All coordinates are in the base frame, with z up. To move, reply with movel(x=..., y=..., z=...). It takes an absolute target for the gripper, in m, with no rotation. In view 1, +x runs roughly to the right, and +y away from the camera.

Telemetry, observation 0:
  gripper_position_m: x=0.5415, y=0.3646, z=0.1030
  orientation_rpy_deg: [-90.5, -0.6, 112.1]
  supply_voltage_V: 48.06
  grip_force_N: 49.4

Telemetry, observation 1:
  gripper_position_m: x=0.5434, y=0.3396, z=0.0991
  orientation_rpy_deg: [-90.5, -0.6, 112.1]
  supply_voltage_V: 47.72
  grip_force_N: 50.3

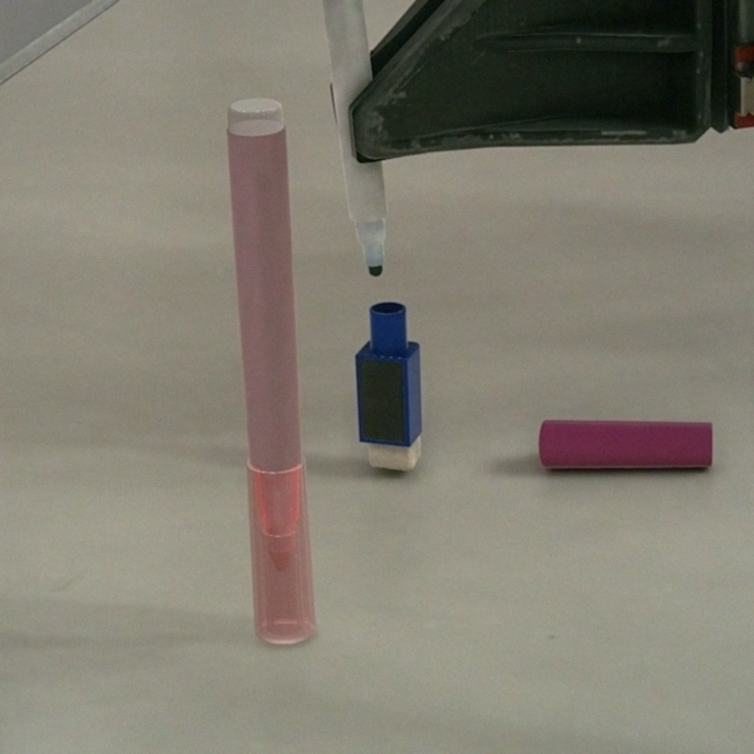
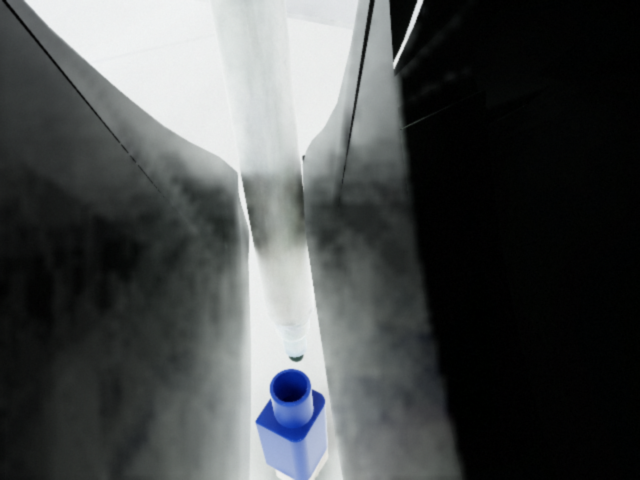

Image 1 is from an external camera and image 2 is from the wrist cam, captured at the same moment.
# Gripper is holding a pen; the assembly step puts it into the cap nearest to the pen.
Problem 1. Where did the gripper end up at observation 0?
x=0.5415, y=0.3646, z=0.1030
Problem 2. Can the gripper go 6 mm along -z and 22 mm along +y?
movel(x=0.5434, y=0.3616, z=0.0931)
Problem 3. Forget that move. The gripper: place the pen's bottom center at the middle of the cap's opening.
movel(x=0.5459, y=0.3383, z=0.0916)
